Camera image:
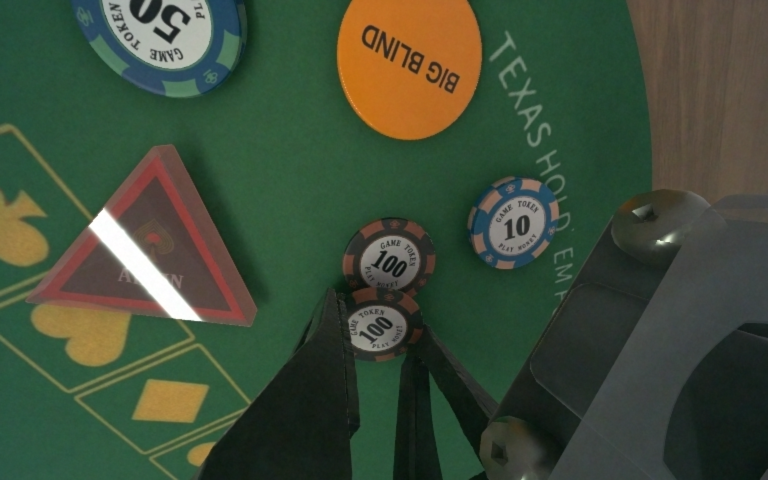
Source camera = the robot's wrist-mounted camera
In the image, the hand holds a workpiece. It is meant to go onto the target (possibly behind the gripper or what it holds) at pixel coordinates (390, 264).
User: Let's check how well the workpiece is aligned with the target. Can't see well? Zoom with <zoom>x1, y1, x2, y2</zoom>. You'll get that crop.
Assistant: <zoom>250, 190, 540, 480</zoom>
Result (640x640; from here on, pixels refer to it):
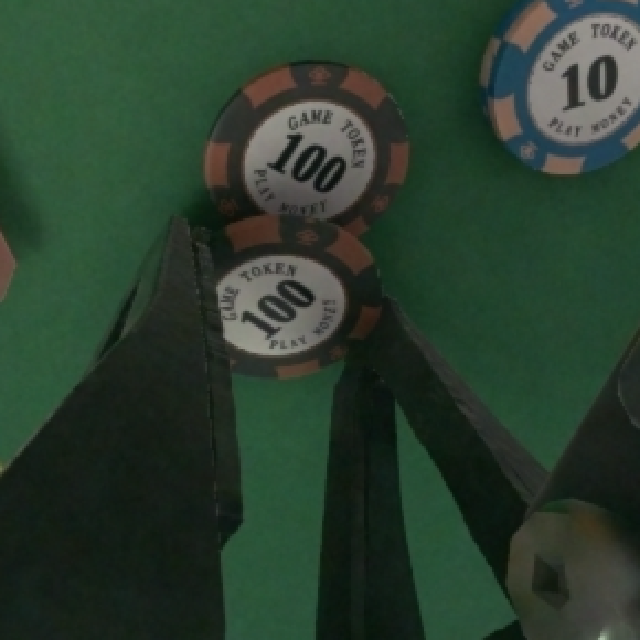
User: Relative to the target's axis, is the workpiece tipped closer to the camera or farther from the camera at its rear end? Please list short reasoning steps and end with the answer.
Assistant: If it were straight, the workpiece would be seen about 38° from end-on
It's seen about 44° from end-on
Its rear end leans 44 - 38 = 6° farther from the camera, so its leading end points closer to the camera
Final answer: Farther
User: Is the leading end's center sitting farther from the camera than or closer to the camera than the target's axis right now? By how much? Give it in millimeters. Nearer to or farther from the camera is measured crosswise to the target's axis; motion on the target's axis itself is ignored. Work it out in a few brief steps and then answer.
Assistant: Leading end at (277, 295), target at (310, 165)
Gap along the axis ≈ 5.9 mm
Pushed straight on, it lands at (272, 277)
Its miss has a component of 92.5 px farther from the camera
Scale that way ≈ 4.39 px/mm
Offset = 92.5 / 4.39 = 21.1 mm
Final answer: 21.1 mm farther
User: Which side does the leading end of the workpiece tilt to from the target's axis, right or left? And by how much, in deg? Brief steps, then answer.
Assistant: Leading end at (277, 295)
10 mm back along its center line: (280, 336)
If it were straight, that would be at (286, 330)
The difference has a component of 7.9 px left
At about 5.66 px/mm, that's 7.9 / 5.66 = 1.4 mm
Its rear end leans asin(1.4 / 10) = 8° that way, so its leading end points right
Final answer: 8 degrees right
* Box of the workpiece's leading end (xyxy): [173, 212, 380, 367]
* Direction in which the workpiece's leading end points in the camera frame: [-0.08, -0.47, 0.88]
